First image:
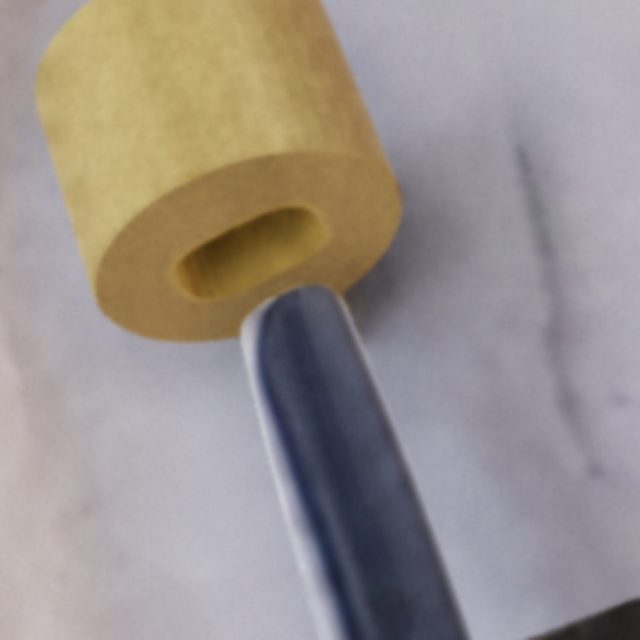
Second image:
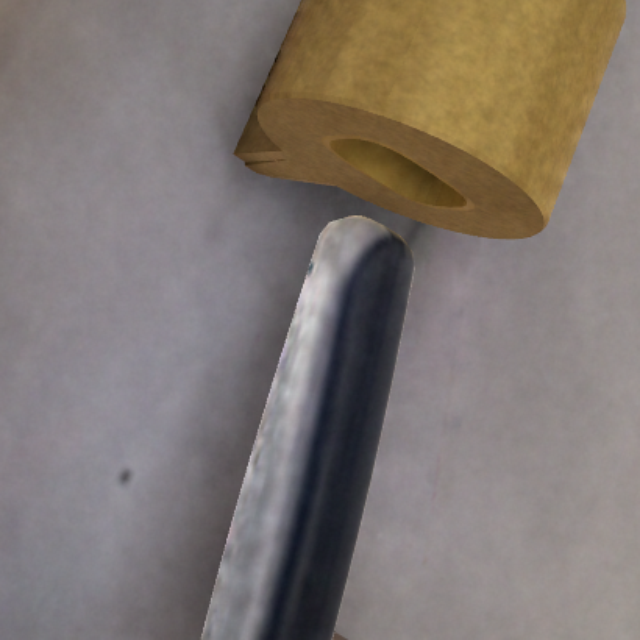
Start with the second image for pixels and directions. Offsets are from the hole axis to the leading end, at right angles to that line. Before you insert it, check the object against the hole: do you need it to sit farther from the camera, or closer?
Closer

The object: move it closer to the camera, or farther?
Closer

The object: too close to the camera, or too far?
Too far

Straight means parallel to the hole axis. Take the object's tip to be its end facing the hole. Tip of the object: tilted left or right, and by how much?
Left by 7°

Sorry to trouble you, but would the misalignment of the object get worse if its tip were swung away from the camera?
Yes
